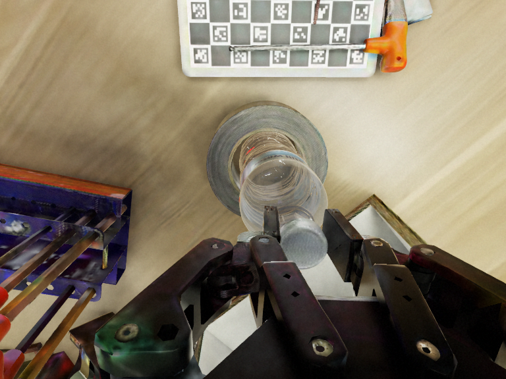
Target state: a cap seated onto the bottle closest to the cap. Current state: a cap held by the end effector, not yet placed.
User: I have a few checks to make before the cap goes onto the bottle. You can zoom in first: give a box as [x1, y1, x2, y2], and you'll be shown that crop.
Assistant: [240, 180, 340, 280]
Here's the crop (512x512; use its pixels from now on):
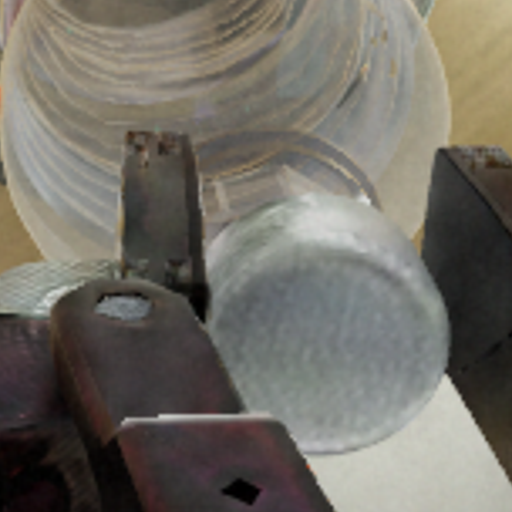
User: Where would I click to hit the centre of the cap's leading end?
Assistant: (308, 302)
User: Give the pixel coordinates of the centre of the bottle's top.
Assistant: (270, 277)
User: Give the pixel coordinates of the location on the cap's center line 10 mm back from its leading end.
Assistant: (326, 354)
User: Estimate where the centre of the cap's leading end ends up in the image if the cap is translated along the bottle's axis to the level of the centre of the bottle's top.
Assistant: (293, 256)
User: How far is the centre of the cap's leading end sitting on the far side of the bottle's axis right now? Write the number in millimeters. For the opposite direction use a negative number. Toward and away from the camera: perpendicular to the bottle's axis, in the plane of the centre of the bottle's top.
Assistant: -2
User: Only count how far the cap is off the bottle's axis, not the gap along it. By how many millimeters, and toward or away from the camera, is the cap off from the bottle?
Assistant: 2 mm toward the camera.
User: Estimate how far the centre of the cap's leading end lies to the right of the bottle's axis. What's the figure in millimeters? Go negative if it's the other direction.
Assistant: 3
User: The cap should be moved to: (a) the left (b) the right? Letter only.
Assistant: a
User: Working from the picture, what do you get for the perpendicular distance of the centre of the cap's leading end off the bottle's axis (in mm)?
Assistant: 4
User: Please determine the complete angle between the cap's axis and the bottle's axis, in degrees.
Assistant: 1
